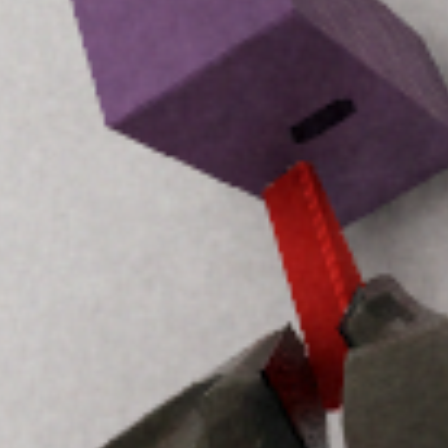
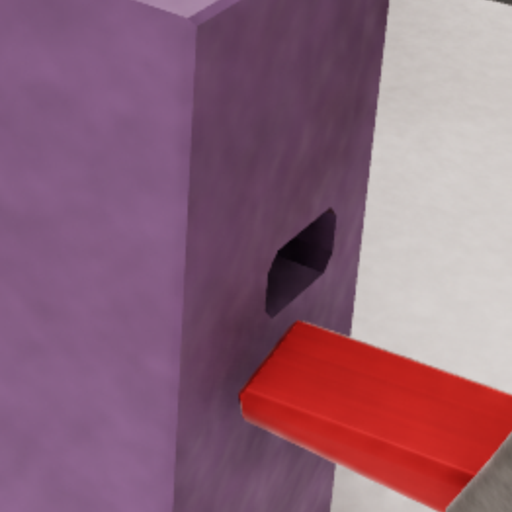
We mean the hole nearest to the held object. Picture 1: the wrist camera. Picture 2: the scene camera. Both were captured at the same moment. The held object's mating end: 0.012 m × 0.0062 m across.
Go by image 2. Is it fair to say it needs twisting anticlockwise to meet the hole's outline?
No

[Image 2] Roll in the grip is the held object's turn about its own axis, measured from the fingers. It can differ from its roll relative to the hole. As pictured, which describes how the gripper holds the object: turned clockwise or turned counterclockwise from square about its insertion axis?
It's held turned counterclockwise from square.

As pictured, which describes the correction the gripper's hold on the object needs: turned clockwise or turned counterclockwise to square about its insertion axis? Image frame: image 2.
It needs to be turned clockwise.

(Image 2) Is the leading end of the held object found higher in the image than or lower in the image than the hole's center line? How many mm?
10.8 mm lower

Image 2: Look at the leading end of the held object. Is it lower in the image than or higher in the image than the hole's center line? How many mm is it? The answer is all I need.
10.8 mm lower

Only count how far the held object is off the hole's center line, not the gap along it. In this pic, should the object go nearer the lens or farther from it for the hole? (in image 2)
Farther

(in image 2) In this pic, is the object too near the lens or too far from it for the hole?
Too near

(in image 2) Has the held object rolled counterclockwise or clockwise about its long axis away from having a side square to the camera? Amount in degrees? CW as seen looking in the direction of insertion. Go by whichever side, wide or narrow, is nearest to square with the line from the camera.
34° clockwise

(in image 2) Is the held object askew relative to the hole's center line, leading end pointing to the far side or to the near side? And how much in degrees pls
1° to the far side
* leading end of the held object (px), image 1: [285, 174]
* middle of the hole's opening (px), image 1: [322, 120]
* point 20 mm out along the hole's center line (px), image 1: [362, 219]
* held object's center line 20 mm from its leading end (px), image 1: [321, 274]
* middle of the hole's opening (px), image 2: [301, 262]
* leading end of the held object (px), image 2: [264, 365]
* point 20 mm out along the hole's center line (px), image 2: [479, 330]
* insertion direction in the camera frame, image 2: [-0.89, -0.35, 0.29]
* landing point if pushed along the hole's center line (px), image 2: [236, 354]
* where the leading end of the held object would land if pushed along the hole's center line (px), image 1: [280, 160]
